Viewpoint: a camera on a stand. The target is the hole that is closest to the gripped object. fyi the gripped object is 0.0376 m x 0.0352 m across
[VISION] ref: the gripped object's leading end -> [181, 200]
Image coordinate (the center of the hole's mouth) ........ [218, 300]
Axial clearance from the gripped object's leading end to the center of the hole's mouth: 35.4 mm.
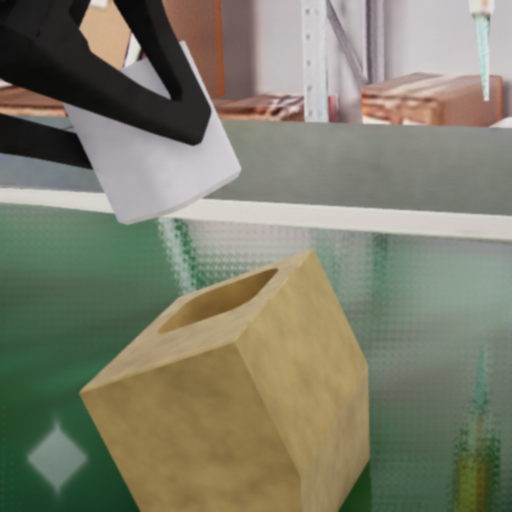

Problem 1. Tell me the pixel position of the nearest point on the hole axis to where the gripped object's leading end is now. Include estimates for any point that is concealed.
[172, 206]

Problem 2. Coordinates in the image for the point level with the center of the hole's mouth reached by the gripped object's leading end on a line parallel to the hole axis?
[227, 293]

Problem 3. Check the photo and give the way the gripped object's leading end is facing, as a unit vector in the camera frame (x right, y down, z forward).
[0.40, 0.90, 0.19]

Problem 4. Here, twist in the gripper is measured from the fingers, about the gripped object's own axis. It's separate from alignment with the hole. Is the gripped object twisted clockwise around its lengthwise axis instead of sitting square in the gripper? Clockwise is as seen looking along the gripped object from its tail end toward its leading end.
Yes

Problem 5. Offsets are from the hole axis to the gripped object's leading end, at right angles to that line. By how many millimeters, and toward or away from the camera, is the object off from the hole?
3.3 mm away from the camera.

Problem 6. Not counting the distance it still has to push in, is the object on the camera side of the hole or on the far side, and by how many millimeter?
On the far side, 3.3 mm.

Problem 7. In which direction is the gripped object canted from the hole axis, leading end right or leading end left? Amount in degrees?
Left, 1°

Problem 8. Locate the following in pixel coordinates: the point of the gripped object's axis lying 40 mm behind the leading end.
[131, 89]

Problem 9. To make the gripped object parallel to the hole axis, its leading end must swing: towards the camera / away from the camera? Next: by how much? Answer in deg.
0°

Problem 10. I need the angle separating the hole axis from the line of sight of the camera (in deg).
78°

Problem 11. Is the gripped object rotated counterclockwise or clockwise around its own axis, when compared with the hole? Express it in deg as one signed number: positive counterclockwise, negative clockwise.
-25

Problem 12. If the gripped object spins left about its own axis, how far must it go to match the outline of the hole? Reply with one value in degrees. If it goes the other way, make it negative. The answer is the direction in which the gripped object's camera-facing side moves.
-25

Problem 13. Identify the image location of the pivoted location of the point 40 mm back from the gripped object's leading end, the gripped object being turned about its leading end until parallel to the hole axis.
[128, 90]
